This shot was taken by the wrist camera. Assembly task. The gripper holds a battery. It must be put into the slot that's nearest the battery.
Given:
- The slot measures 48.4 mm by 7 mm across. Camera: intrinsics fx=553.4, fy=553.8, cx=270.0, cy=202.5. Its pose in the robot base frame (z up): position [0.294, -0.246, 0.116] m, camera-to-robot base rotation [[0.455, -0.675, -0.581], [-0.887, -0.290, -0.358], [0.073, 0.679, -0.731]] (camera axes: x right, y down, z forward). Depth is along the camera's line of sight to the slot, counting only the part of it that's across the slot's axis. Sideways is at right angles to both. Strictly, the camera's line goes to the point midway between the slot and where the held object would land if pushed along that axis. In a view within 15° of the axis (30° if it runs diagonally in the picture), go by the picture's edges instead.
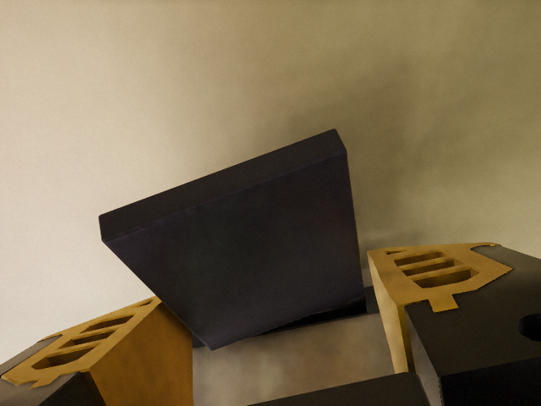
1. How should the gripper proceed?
Roll the battery 10° clockwise, as seen from its back end. Then slide it straight in.

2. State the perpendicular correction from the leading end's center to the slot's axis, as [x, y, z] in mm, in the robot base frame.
[-0.3, 0.4, -0.3]

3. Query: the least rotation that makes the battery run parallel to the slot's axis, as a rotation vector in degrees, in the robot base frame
[0, 0, 0]

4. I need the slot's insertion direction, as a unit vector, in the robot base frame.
[-0.74, -0.62, -0.26]

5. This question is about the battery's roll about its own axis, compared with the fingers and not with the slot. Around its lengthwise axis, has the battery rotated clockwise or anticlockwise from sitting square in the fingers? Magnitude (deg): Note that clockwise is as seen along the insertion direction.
anticlockwise, 9°
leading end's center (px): [285, 314]
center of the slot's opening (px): [285, 316]
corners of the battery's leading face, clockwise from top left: [206, 332], [357, 276], [365, 295], [211, 352]
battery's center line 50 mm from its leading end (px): [246, 235]
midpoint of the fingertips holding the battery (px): [277, 295]
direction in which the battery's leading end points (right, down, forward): [0.19, 0.51, 0.84]
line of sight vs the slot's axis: 21°
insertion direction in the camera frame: [0.20, 0.50, 0.84]
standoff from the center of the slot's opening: 3 mm
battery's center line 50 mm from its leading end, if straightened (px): [244, 236]
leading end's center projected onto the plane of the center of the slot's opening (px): [286, 317]
